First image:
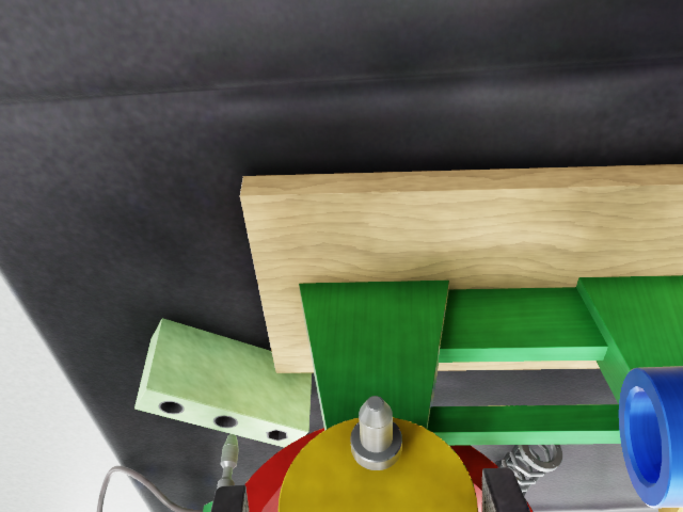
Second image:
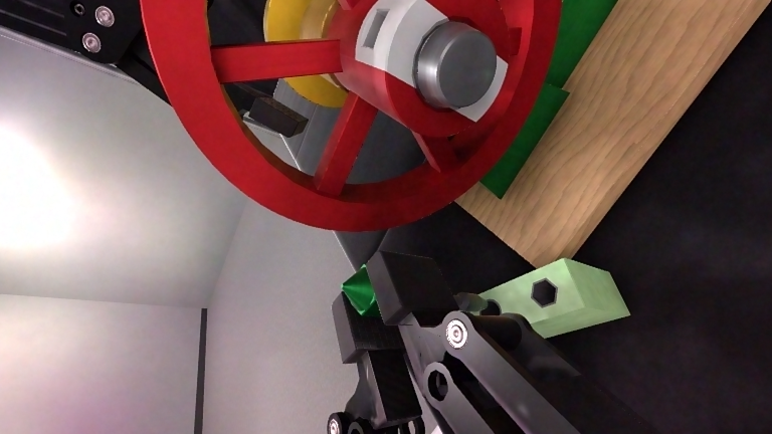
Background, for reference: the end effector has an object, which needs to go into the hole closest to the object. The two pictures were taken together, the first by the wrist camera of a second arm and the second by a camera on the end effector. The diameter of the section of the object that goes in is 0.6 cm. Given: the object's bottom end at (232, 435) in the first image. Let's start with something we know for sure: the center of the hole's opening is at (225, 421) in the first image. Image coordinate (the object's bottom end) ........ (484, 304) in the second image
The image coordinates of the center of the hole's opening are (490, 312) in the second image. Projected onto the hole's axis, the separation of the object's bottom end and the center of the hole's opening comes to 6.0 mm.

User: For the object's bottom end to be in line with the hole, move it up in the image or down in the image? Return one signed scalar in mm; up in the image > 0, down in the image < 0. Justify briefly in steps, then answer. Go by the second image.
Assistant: Leading end at (484, 304), hole at (490, 312)
Gap along the axis ≈ 6.0 mm
Pushed straight in, it lands at (495, 305)
Its miss has a component of 7.6 px up in the image
Scale that way ≈ 2.86 px/mm
Offset = 7.6 / 2.86 = 2.7 mm
Final answer: -2.7
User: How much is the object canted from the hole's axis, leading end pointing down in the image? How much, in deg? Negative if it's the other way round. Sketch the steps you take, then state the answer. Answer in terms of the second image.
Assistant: Leading end at (484, 304)
50 mm back along its center line: (364, 288)
If it were straight, that would be at (363, 287)
The difference has a component of 1.2 px down in the image
At about 3.86 px/mm, that's 1.2 / 3.86 = 0.3 mm
Its rear end leans asin(0.3 / 50) = 0° that way
Final answer: 0
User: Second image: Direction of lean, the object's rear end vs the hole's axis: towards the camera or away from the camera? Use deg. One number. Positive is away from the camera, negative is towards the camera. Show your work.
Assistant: Leading end at (484, 304)
50 mm back along its center line: (364, 288)
If it were straight, that would be at (363, 287)
The difference has a component of 0.5 px towards the camera
At about 1.99 px/mm, that's 0.5 / 1.99 = 0.3 mm
Its rear end leans asin(0.3 / 50) = 0° that way
Final answer: 0
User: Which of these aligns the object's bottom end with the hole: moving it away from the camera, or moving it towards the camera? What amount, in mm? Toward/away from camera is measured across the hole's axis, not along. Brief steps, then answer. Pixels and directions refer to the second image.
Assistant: The second image: leading end at (484, 304), hole at (490, 312)
The first image: leading end at (232, 435), hole at (225, 421)
Let g be the gap along the axis, d the offset away from the second image's camera, and s the offset downward in the second image
s ≈ -2.7 mm
In the second image it looks 2.0 mm out along the axis: 0.6 g + 0.8 d + 0.01 s = 2.0
In the first image it looks 4.9 mm out along the axis: 0.87 g - 0.31 d + 0.38 s = 4.9
Solving: g = 6.1 mm, d = -2.0 mm
Final answer: away, 2.0 mm
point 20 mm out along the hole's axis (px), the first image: (218, 470)
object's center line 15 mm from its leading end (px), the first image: (227, 472)
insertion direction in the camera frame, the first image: [0.02, -0.73, 0.68]
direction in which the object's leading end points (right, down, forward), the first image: [0.02, -0.74, 0.67]
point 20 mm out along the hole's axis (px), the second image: (451, 308)
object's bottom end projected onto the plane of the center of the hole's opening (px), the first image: (234, 421)
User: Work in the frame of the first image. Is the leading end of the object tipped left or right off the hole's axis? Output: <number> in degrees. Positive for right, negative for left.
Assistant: 0
